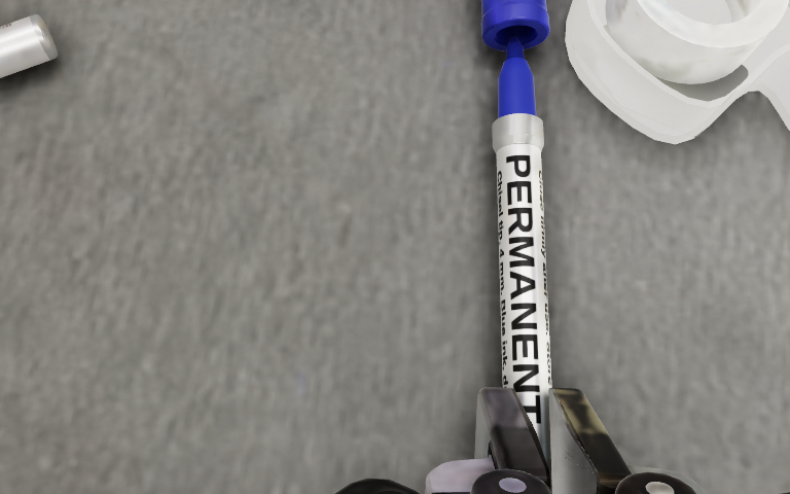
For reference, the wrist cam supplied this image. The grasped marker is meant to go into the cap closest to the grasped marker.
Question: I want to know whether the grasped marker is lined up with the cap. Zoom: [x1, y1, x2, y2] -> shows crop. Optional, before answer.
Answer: [400, 0, 600, 200]
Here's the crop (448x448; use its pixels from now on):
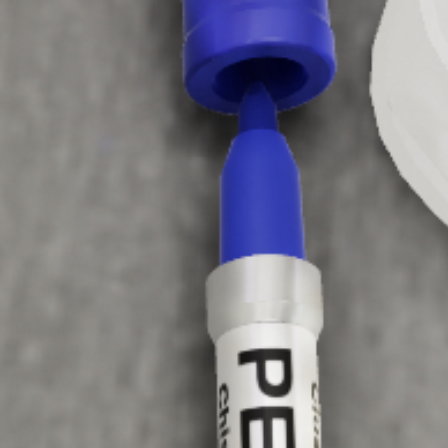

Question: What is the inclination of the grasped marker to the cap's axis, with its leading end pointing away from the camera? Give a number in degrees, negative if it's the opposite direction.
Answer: +5

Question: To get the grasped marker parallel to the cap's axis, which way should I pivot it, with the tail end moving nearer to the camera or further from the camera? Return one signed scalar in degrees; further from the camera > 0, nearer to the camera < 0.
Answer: +5
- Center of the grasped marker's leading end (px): [256, 84]
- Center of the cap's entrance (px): [259, 81]
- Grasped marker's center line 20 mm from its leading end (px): [262, 254]
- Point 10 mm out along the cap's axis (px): [266, 168]

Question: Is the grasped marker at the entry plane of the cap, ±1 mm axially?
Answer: Yes
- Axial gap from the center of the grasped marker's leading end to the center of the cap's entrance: 0.04 cm
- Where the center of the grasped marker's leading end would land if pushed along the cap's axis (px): [256, 81]
